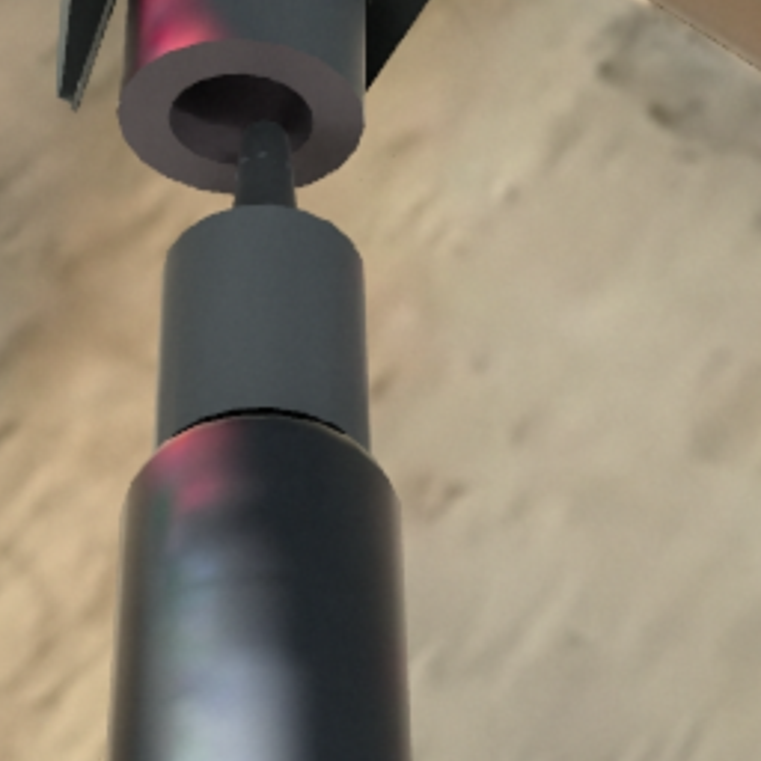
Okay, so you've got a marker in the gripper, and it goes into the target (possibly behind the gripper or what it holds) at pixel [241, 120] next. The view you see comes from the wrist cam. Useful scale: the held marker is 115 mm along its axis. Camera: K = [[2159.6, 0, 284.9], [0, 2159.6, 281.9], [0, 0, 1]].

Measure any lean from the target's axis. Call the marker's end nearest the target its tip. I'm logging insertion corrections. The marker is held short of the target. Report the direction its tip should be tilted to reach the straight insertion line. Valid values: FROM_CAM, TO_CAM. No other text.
TO_CAM

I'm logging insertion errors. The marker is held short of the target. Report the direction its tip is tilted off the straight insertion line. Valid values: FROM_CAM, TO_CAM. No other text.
FROM_CAM

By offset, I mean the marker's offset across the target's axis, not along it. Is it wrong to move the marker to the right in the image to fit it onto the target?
Yes
